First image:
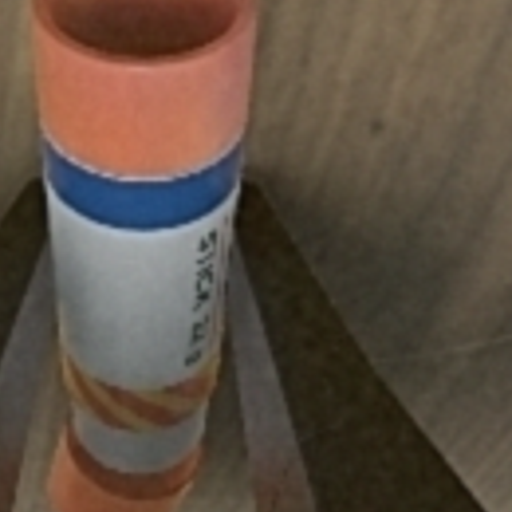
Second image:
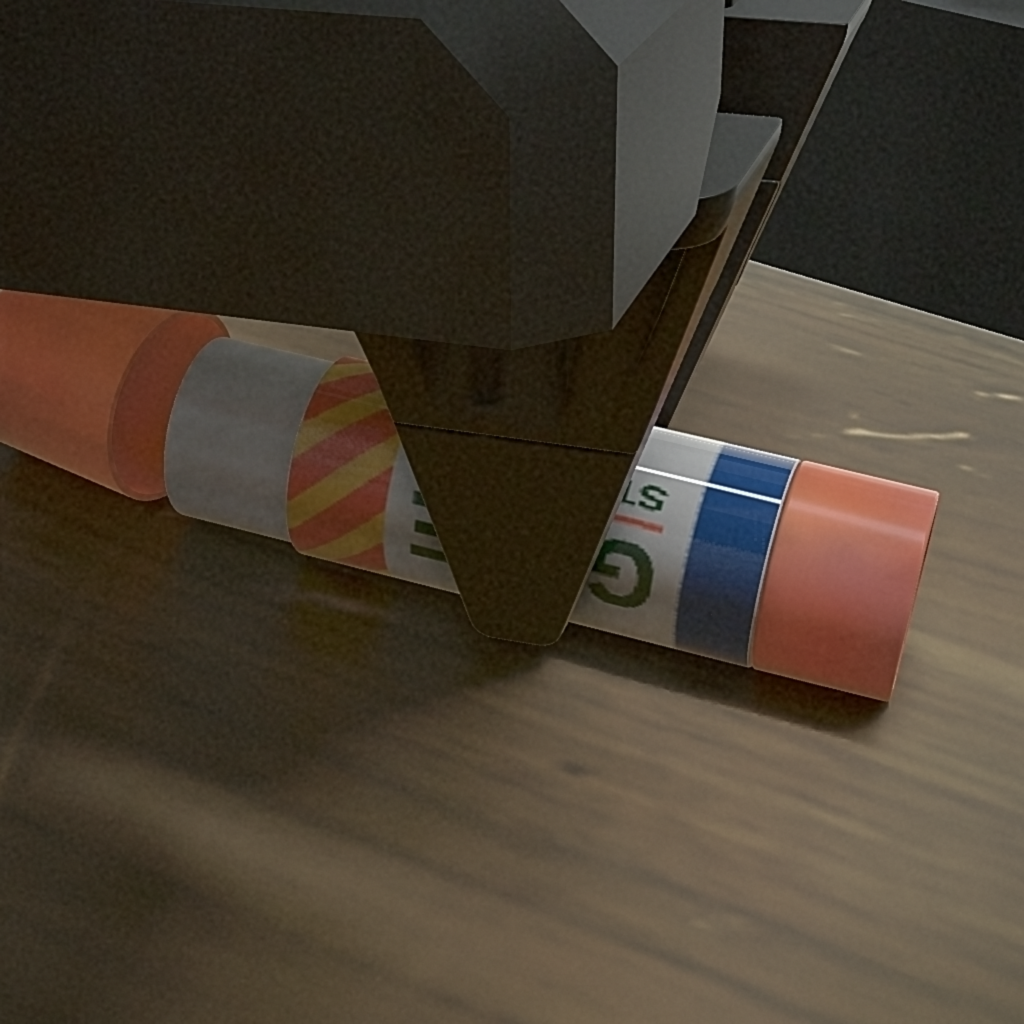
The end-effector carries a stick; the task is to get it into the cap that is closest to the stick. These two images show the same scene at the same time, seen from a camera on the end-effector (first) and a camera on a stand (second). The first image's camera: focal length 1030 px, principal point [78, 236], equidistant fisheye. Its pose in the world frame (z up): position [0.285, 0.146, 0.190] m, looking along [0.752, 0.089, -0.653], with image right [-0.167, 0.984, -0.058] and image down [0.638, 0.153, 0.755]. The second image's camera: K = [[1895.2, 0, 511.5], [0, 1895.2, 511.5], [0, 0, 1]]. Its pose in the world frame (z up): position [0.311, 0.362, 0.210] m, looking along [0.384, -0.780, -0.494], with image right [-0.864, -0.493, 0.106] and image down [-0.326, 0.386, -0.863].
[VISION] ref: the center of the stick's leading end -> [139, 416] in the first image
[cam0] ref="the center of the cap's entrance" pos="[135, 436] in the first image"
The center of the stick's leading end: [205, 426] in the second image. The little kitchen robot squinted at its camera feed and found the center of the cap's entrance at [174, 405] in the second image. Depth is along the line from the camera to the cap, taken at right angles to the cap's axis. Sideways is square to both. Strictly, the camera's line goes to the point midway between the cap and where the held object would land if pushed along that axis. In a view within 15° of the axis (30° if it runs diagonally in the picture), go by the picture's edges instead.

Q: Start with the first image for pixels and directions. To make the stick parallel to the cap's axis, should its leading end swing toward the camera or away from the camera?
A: toward
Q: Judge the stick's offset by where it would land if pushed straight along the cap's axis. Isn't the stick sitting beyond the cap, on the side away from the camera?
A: Yes
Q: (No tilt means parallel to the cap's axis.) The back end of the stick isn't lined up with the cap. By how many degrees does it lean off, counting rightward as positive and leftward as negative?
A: -11°
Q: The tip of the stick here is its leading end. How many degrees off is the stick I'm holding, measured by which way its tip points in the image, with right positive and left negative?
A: 11°
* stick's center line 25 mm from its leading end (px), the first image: [140, 341]
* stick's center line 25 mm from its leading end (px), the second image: [378, 467]
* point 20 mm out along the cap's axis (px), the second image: [295, 452]
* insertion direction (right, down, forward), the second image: [-0.86, -0.33, 0.38]
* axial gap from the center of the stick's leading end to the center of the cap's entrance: 5.0 mm
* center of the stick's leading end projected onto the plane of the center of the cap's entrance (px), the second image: [175, 414]
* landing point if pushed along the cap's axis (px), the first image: [133, 429]
